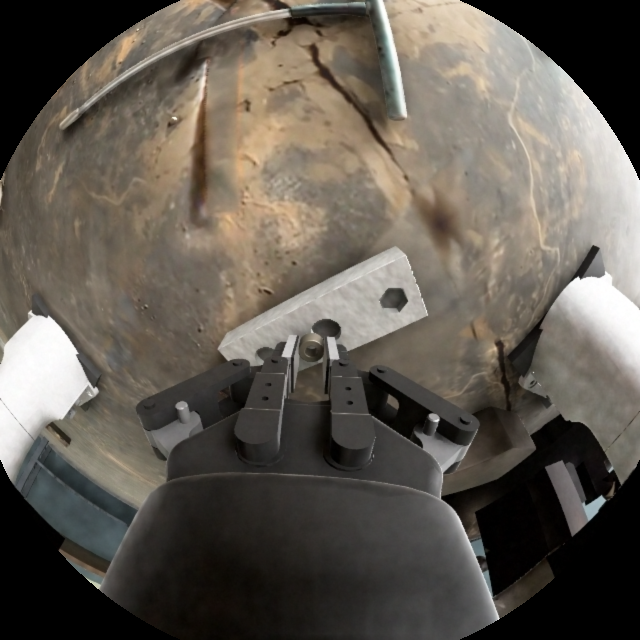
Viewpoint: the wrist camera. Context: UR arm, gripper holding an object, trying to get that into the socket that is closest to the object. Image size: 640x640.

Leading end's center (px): (311, 343)
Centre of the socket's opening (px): (326, 331)
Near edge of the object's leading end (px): (312, 332)
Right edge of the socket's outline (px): (341, 332)
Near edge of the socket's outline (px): (327, 318)
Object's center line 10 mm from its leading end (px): (311, 351)
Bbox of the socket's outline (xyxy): [311, 318, 341, 343]
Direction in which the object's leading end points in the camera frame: [0.00, -0.41, 0.91]
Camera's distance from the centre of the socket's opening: 16.3 cm
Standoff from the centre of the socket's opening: 0.0044 m
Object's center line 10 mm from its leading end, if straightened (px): (310, 352)
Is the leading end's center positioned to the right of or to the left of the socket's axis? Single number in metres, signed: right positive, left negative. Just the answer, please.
-0.0094
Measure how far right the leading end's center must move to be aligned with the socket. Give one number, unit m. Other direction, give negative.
0.0094
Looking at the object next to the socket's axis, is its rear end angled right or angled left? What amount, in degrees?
1° right
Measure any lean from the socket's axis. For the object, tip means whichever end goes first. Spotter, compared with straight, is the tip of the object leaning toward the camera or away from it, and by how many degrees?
Away from the camera, 6°
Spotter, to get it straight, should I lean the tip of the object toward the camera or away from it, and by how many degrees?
Toward the camera, 6°
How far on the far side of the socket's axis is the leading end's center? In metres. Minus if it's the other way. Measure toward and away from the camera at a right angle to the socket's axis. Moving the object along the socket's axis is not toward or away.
0.0071
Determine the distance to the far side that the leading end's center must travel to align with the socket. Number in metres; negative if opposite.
-0.0071
